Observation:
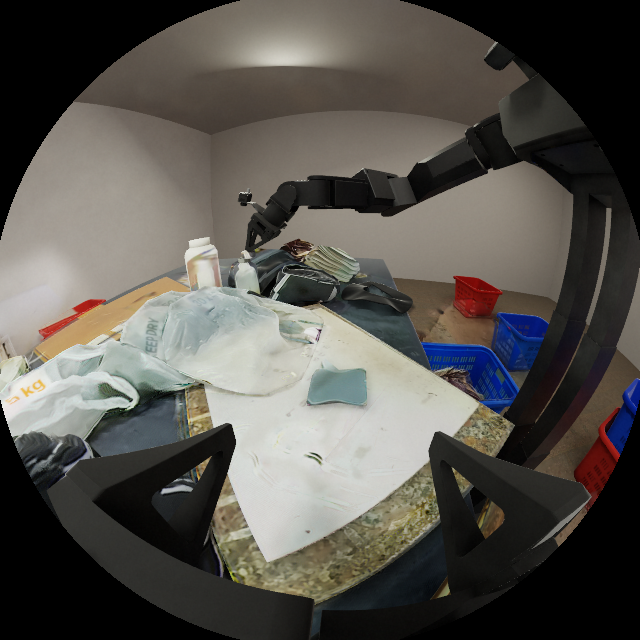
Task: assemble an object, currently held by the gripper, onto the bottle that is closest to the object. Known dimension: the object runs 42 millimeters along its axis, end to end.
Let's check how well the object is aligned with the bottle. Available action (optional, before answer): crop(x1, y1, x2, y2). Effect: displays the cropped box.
crop(200, 200, 300, 300)
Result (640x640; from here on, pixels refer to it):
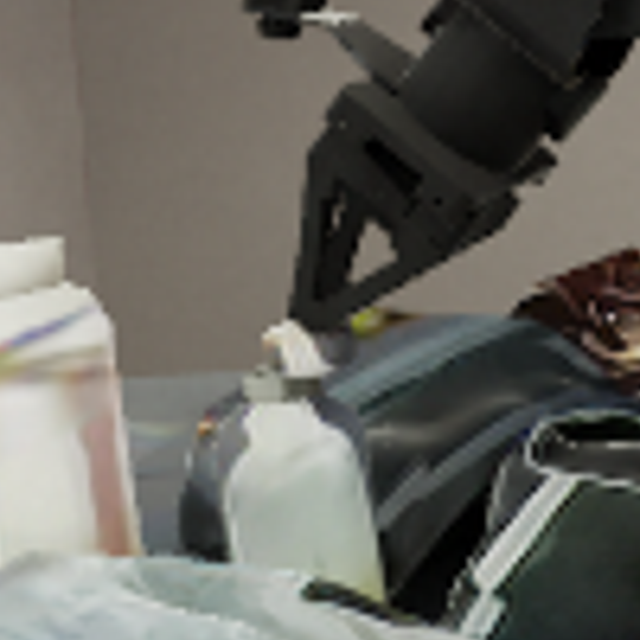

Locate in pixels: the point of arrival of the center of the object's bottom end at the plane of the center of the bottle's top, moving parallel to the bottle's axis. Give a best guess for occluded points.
[313, 373]

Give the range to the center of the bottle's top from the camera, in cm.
62.3 cm

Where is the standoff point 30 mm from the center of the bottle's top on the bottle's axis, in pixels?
[275, 299]

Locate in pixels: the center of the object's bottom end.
[312, 361]

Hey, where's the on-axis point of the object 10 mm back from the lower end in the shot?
[309, 338]

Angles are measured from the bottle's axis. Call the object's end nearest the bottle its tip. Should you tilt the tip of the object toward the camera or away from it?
toward

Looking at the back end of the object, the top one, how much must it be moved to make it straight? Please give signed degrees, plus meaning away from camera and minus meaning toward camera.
+11°

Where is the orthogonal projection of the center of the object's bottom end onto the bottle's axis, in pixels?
[280, 358]

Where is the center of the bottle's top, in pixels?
[281, 370]

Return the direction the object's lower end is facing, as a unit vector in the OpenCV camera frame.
[-0.03, 0.81, 0.59]

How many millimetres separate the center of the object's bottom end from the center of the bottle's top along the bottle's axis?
Unclear at this size: roughly 0 to 48 mm. A closer look would settle it.
